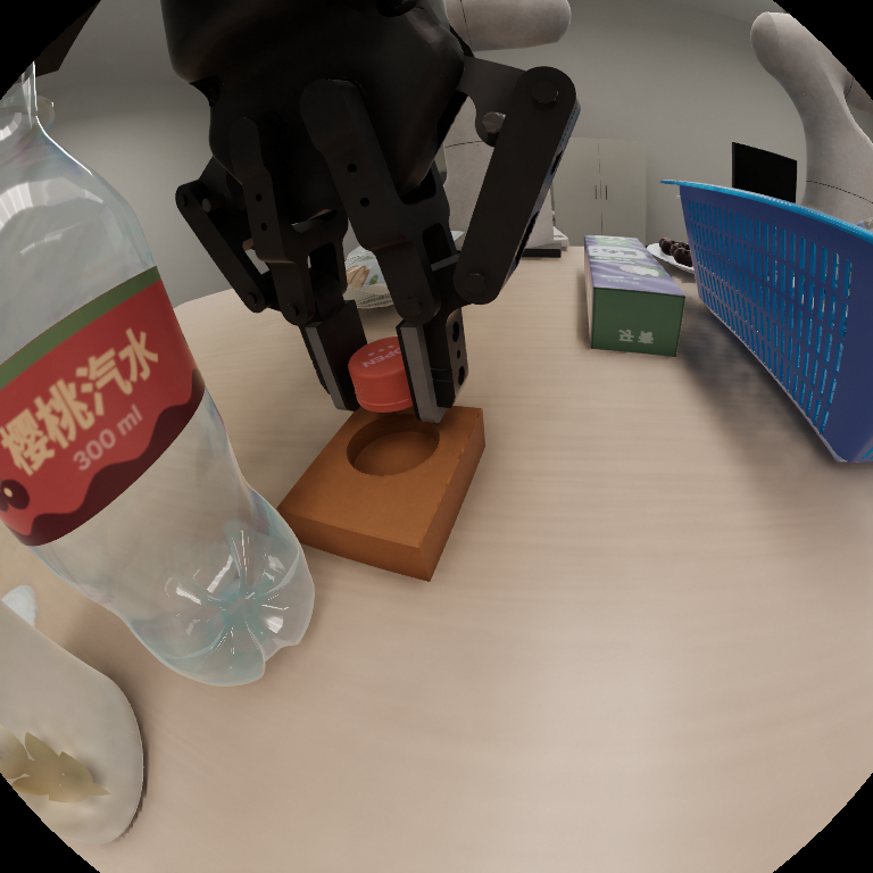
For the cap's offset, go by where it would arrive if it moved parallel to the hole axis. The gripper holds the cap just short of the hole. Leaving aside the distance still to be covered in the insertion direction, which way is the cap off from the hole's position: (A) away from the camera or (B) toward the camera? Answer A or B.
A
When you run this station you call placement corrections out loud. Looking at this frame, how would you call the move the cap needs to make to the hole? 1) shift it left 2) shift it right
1
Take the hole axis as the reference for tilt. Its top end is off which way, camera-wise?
Toward the camera.
